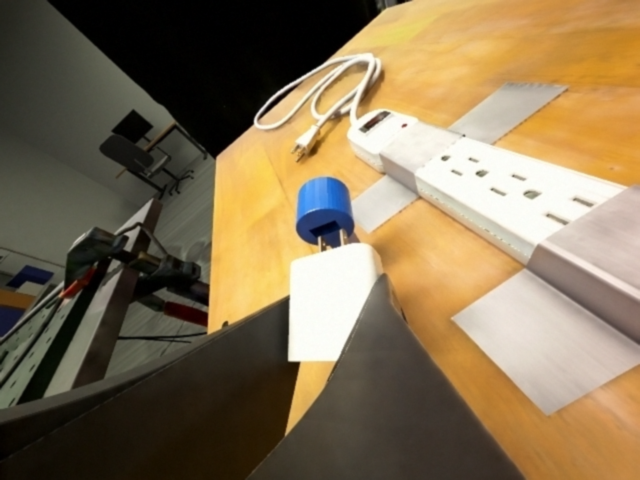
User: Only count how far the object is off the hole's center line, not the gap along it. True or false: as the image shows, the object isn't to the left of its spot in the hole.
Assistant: True
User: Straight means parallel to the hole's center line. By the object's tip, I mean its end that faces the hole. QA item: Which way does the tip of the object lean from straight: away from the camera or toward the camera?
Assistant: The tip leans 9° toward the camera.
